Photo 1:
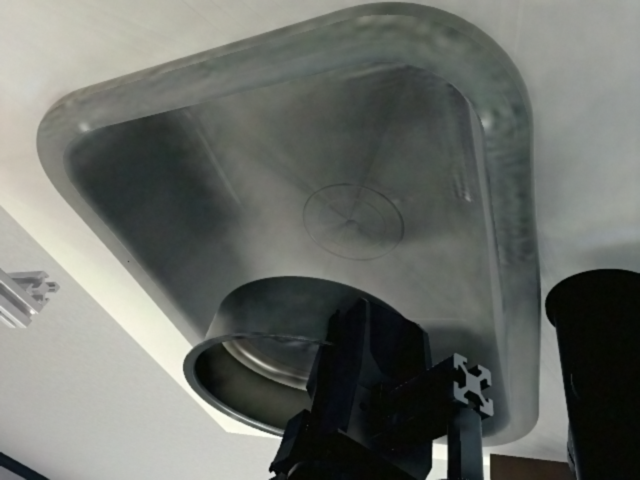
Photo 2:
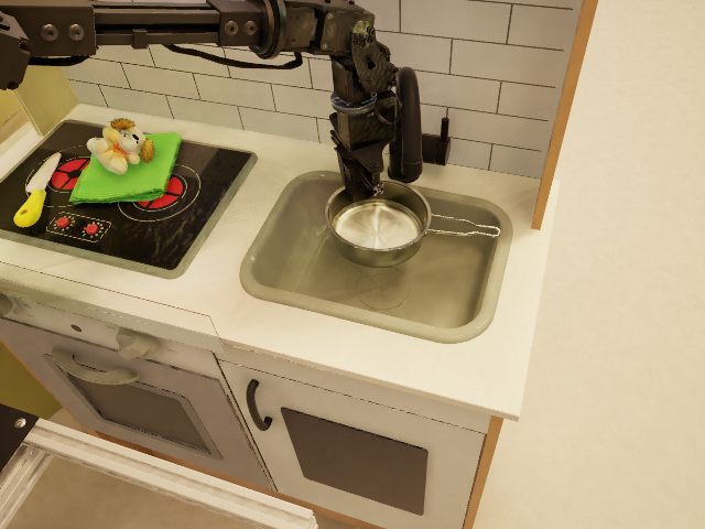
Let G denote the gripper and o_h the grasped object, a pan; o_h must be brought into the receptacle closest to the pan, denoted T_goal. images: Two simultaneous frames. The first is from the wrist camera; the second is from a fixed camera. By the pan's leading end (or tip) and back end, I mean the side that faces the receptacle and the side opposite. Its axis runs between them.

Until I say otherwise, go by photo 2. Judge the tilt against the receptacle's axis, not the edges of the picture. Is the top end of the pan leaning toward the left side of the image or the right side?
Right side
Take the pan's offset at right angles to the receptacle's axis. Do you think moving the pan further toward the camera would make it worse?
No
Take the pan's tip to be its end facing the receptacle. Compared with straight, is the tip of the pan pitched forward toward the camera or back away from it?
The tip is pitched forward toward the camera.
